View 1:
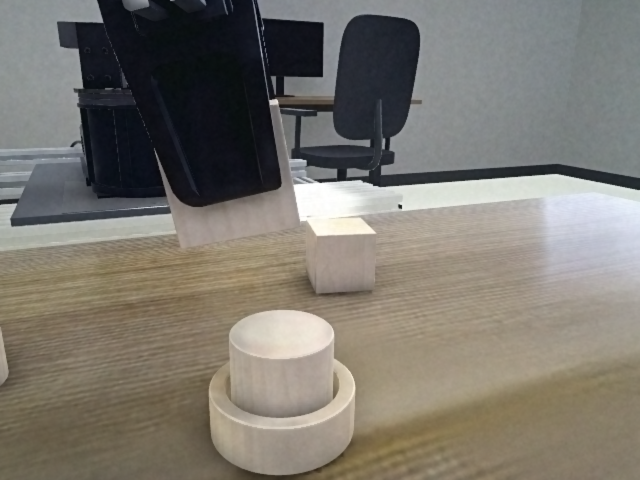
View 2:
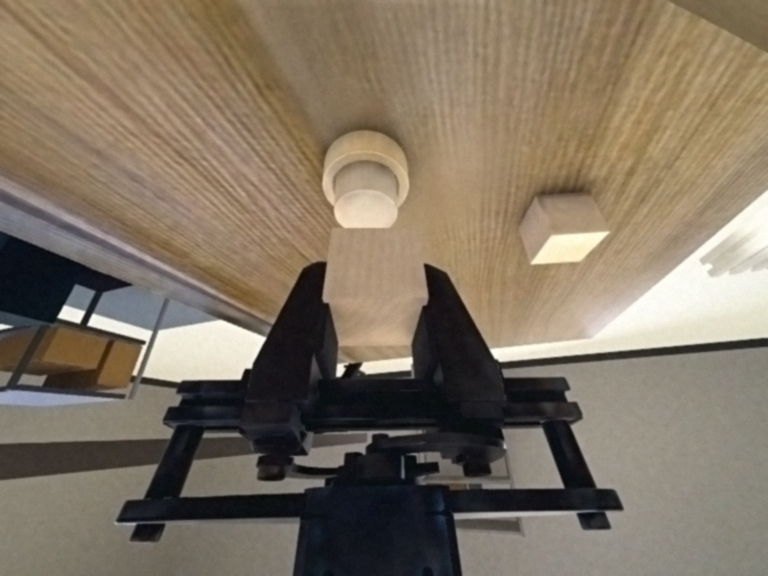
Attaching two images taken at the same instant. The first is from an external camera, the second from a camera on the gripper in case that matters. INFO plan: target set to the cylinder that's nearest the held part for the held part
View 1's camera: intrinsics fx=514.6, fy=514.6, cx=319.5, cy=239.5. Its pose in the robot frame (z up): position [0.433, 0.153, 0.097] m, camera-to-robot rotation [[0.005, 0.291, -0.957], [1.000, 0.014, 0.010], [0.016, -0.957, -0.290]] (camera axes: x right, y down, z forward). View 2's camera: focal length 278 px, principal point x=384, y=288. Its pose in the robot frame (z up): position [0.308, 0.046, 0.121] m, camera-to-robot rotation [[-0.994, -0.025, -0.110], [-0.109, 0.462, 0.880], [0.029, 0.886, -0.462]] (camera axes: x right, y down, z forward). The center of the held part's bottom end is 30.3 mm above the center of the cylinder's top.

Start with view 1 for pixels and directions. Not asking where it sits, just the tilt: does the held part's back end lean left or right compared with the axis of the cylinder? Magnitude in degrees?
left, 10°
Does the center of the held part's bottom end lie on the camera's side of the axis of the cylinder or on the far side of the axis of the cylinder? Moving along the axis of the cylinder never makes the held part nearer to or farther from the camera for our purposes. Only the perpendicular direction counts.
far side
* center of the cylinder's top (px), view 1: x=281, y=330
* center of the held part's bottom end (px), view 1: x=244, y=222
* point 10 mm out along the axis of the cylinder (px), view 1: x=281, y=297
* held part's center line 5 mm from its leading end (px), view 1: x=240, y=204
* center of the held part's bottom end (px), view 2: x=375, y=257
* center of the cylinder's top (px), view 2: x=366, y=214
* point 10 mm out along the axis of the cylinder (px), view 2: x=366, y=232
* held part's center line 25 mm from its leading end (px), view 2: x=375, y=313
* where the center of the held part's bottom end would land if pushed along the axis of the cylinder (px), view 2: x=374, y=199
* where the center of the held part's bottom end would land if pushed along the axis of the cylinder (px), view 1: x=247, y=325
